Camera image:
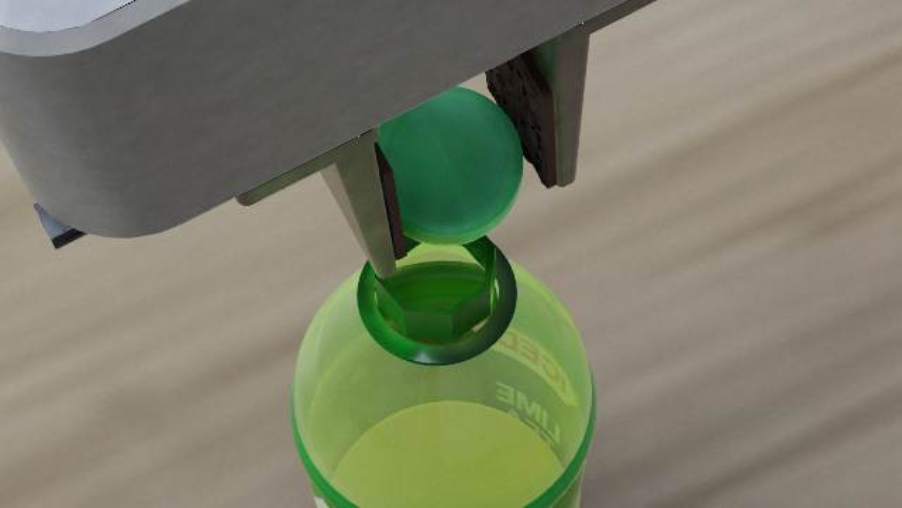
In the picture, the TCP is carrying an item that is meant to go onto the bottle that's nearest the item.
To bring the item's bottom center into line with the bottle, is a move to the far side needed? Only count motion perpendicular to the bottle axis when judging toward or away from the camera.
no
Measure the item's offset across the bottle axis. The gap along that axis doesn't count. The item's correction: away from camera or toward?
Toward the camera.
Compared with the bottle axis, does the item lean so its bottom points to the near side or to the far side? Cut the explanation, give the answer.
far side
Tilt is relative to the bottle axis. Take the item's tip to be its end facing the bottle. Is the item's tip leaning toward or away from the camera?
It's leaning away from the camera.
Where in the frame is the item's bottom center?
(444, 173)
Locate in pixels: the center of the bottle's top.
(435, 261)
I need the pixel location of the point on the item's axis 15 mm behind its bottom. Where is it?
(447, 158)
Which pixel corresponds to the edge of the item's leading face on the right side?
(519, 170)
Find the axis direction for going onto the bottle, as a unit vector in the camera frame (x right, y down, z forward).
[0.02, 0.48, 0.88]
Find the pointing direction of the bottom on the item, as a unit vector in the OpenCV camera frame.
[-0.03, 0.16, 0.99]
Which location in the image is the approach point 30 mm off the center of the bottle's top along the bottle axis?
(431, 186)
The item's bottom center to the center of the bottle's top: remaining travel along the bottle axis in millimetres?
14.6 mm
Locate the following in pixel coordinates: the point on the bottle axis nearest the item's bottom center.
(433, 225)
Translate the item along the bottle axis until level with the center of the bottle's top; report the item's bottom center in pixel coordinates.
(446, 209)
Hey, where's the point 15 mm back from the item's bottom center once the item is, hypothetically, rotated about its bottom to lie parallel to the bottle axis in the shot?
(442, 134)
